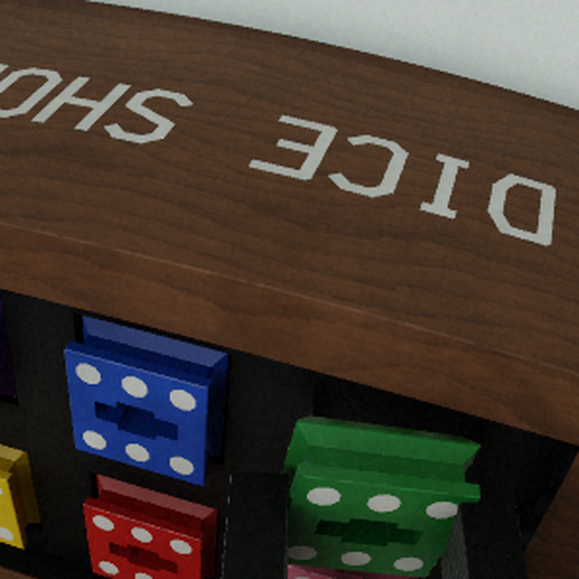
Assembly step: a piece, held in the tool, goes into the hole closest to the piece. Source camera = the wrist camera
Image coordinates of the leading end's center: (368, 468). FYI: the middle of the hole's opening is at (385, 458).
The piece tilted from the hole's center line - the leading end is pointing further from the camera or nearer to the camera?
nearer
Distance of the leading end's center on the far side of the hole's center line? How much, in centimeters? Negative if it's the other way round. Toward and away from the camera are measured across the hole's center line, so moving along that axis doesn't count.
-1.14
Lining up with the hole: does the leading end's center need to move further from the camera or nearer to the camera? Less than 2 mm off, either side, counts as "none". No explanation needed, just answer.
further
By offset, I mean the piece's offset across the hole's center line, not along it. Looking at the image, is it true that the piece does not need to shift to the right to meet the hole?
No
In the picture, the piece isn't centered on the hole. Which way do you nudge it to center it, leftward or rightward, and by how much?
Rightward, 2.2 mm
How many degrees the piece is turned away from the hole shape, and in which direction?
5° clockwise
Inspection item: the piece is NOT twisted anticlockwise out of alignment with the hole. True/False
True
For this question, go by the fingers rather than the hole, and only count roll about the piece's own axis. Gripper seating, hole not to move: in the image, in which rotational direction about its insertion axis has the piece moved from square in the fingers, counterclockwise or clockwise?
Clockwise
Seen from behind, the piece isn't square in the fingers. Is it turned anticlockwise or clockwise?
clockwise
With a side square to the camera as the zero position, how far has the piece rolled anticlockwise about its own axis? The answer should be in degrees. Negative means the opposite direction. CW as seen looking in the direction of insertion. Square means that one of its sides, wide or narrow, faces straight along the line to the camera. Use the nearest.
-14
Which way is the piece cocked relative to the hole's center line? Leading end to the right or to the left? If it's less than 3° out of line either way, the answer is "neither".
left
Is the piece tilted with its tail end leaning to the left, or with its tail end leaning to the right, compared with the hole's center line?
right
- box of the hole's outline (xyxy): [296, 376, 488, 528]
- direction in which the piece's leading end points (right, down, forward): [0.00, -0.83, 0.56]
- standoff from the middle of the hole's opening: 1.29 cm
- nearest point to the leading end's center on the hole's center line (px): (369, 516)
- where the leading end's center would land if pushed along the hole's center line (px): (385, 408)
